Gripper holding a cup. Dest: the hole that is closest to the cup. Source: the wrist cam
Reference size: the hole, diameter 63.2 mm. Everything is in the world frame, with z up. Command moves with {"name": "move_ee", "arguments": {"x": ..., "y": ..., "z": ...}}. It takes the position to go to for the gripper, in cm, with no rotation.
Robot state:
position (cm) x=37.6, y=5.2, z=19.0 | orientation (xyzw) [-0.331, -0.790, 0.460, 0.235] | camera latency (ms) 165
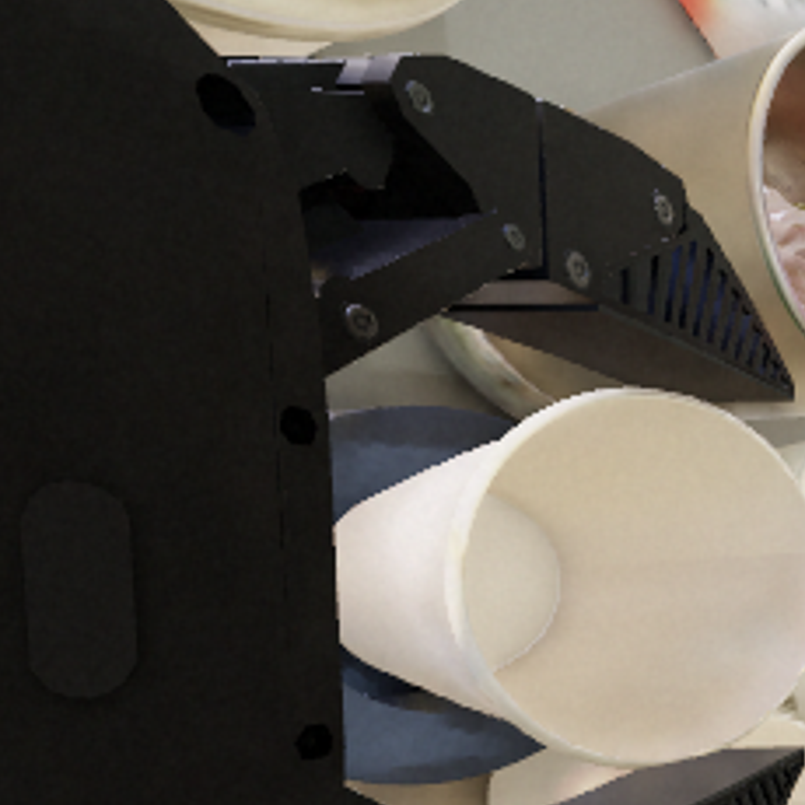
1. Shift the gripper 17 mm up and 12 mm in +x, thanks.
{"name": "move_ee", "arguments": {"x": 38.8, "y": 5.2, "z": 20.7}}
